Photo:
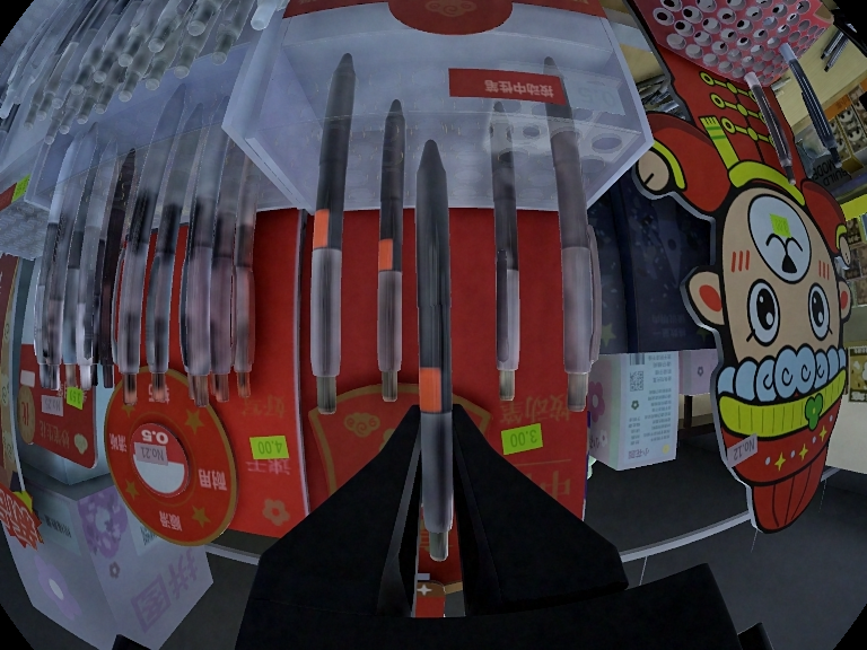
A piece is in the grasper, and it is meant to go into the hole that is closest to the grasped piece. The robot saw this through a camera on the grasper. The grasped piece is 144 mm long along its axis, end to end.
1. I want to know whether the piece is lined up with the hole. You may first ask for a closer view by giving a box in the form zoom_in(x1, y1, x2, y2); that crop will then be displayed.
zoom_in(380, 120, 540, 280)
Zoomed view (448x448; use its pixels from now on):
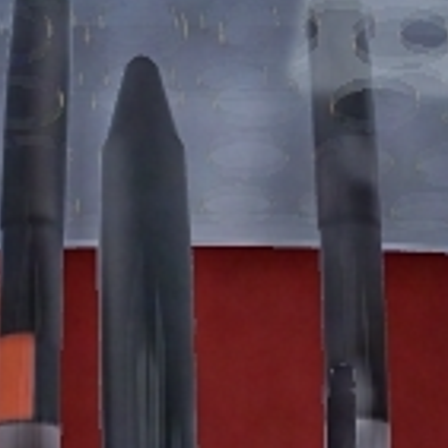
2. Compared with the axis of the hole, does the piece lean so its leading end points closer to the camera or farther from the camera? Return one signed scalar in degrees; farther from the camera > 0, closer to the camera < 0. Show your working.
Leading end at (141, 60)
30 mm back along its center line: (145, 279)
If it were straight, that would be at (143, 275)
The difference has a component of 4.8 px farther from the camera
At about 3.35 px/mm, that's 4.8 / 3.35 = 1.4 mm
Its rear end leans asin(1.4 / 30) = 3° that way, so its leading end points closer to the camera
Answer: -3
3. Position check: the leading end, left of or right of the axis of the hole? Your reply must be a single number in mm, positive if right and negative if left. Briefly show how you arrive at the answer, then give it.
Leading end at (141, 60), hole at (135, 35)
Gap along the axis ≈ 5.6 mm
Pushed straight in, it lands at (140, 25)
Its miss has a component of 5.0 px right
Scale that way ≈ 7.92 px/mm
Offset = 5.0 / 7.92 = 0.6 mm
Answer: 0.6
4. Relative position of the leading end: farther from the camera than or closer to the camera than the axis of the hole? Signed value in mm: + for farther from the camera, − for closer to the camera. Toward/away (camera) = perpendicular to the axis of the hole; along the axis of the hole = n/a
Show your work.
Leading end at (141, 60), hole at (135, 35)
Gap along the axis ≈ 5.6 mm
Pushed straight in, it lands at (140, 25)
Its miss has a component of 10.0 px closer to the camera
Scale that way ≈ 4.5 px/mm
Offset = 10.0 / 4.5 = 2.2 mm
Answer: -2.2
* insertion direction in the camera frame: [-0.01, -1.00, 0.10]
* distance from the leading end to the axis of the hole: 2.3 mm
